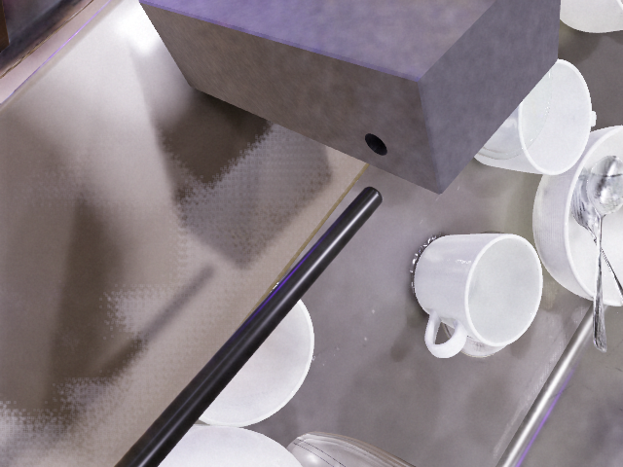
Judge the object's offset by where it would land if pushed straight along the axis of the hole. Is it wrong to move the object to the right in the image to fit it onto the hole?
Yes

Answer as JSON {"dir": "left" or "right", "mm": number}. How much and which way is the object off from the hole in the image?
{"dir": "right", "mm": 6.5}

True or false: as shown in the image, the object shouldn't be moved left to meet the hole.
False
